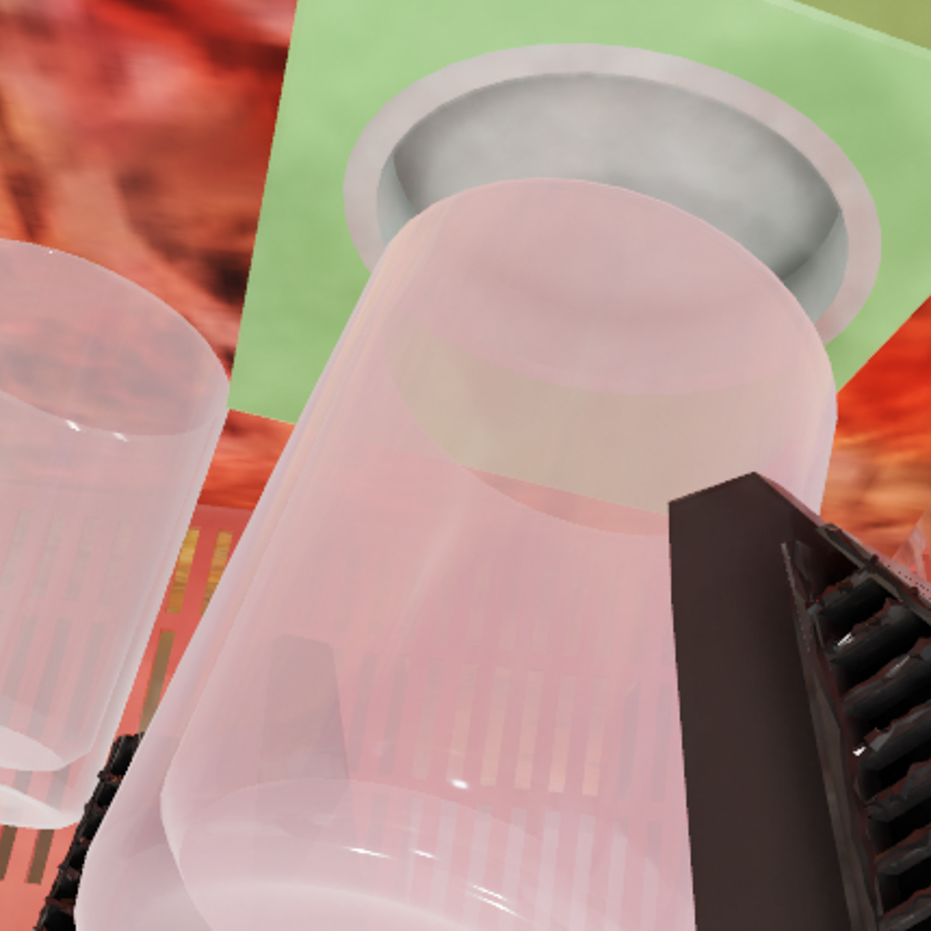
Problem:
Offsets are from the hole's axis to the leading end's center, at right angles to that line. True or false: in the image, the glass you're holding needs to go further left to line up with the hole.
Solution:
False

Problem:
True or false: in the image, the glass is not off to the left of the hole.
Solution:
False

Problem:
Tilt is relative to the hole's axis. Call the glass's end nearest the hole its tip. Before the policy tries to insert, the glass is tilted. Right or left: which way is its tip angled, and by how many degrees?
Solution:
Right, 8 degrees

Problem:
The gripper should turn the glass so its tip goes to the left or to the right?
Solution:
So the tip goes to the left.

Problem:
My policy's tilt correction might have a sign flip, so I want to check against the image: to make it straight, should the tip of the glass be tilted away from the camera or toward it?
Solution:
The tip should be tilted toward the camera.

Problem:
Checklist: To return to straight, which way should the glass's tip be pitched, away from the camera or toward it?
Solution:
The tip should be pitched 16° toward the camera.
